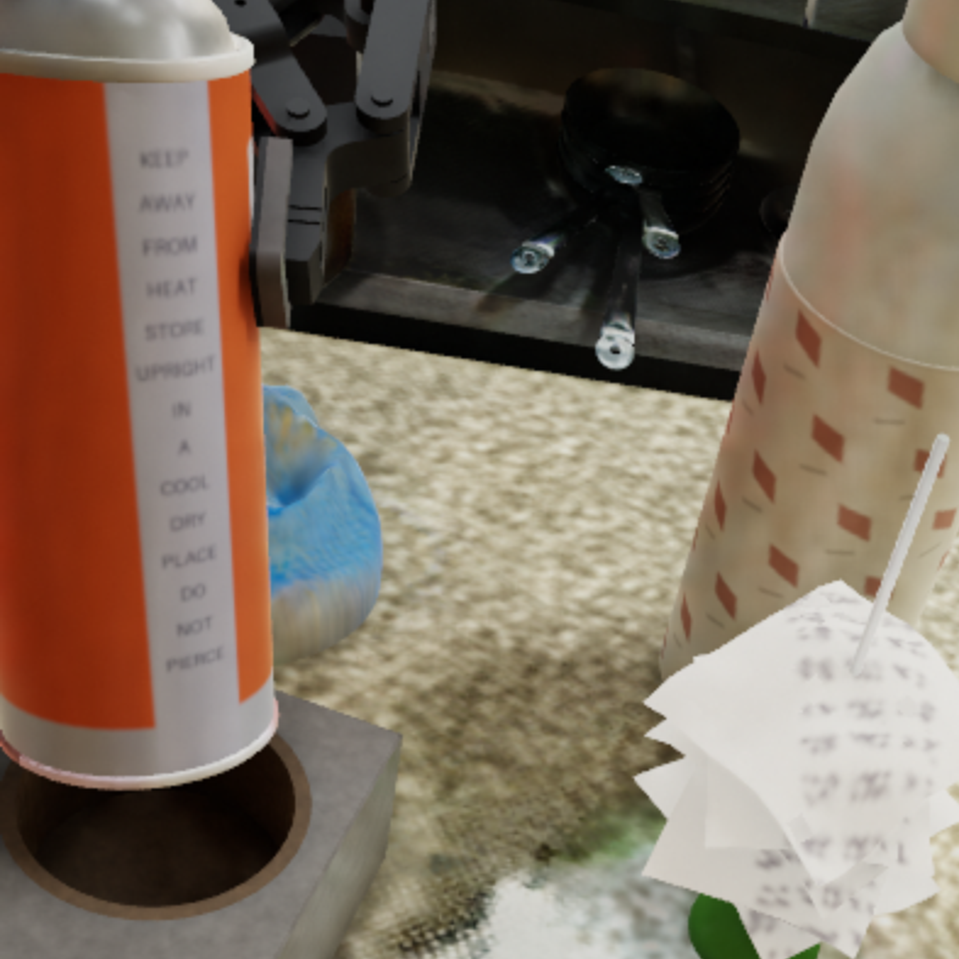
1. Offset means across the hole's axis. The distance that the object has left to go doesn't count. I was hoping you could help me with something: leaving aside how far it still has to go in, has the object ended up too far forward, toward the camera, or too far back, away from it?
back
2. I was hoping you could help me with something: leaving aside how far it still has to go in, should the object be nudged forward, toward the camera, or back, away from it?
forward
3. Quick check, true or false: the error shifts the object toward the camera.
False
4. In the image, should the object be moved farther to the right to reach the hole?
Yes
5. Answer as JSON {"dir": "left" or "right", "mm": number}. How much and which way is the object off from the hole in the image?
{"dir": "left", "mm": 4}
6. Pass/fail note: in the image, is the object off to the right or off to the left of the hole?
Off to the left
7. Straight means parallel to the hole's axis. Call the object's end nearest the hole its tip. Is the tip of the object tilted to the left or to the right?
The tip is tilted to the right.
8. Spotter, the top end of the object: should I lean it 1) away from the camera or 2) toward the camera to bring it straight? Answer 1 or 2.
2
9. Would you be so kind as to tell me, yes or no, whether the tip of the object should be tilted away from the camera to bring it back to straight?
Yes
